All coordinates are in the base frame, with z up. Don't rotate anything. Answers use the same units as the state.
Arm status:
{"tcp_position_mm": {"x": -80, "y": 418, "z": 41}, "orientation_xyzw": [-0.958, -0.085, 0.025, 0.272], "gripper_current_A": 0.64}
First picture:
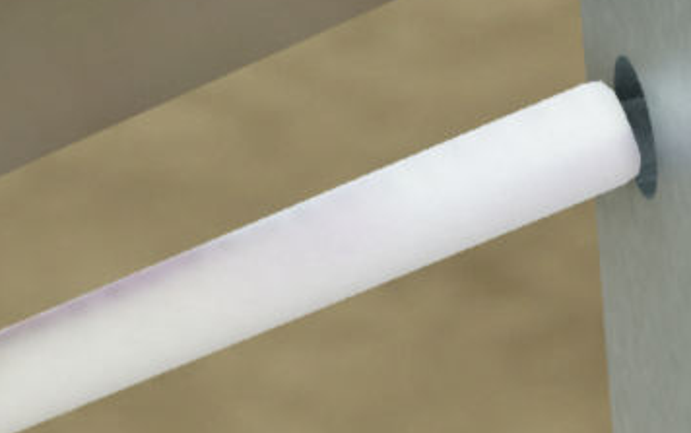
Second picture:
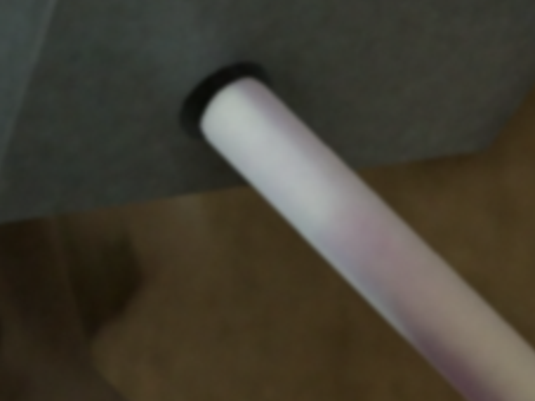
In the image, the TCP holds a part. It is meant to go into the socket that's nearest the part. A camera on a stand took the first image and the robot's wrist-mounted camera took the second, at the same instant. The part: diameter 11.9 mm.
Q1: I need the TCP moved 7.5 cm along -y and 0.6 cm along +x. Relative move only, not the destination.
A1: {"x": 6, "y": -75, "z": 0}

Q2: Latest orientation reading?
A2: [-0.958, -0.085, 0.025, 0.272]
